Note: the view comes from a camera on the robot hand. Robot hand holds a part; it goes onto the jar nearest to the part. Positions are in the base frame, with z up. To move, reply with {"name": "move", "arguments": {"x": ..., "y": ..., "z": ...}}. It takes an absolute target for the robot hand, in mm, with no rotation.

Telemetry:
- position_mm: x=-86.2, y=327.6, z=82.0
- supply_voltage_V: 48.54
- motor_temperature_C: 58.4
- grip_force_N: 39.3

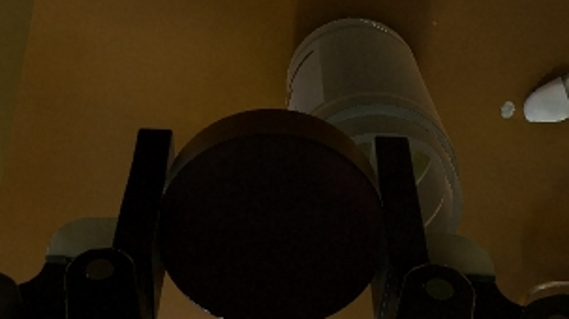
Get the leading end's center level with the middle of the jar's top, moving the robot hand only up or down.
{"name": "move", "arguments": {"x": -86.2, "y": 327.6, "z": 64.5}}
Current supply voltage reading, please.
48.54 V
